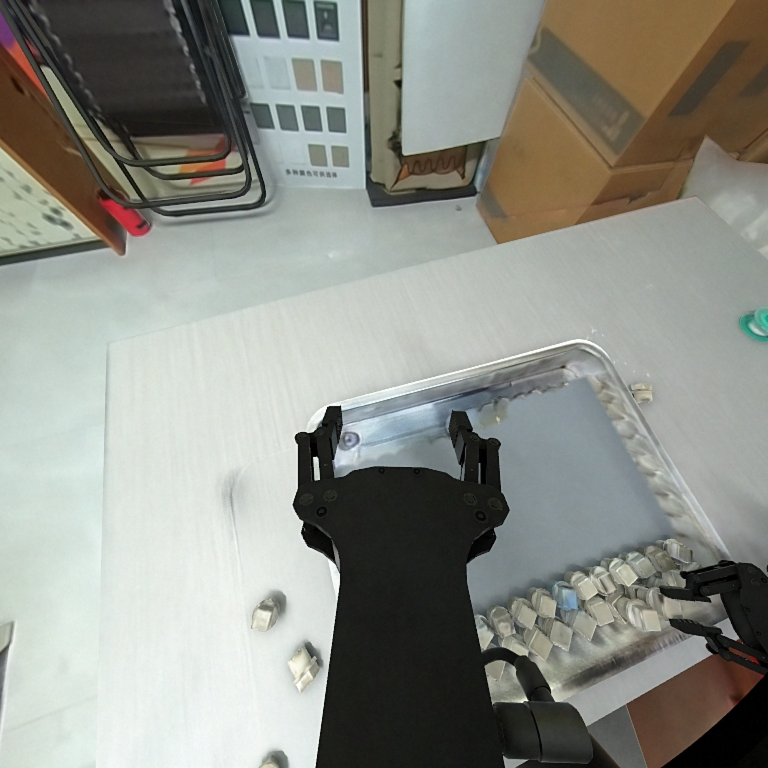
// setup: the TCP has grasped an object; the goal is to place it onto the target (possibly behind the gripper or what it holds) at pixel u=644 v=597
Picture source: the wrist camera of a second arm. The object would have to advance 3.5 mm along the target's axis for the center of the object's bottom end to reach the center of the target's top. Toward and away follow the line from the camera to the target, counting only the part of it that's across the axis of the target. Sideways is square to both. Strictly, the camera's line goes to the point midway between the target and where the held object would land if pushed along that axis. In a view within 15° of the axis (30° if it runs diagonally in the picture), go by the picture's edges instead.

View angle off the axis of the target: 42.4°
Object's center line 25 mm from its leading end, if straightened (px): (669,607)
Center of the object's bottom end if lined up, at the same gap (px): (647,598)

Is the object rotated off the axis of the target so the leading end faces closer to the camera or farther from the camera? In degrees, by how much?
Farther, 0.8°
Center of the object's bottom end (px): (645,597)
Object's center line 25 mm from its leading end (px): (668,606)
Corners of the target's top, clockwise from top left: (633,587), (649,586), (655,606), (640,608)
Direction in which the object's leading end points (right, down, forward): [-0.03, 0.39, 0.92]

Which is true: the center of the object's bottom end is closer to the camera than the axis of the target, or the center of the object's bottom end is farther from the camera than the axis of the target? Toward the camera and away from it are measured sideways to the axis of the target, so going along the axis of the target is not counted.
Closer

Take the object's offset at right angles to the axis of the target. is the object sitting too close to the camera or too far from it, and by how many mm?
too close to the camera, 2.3 mm
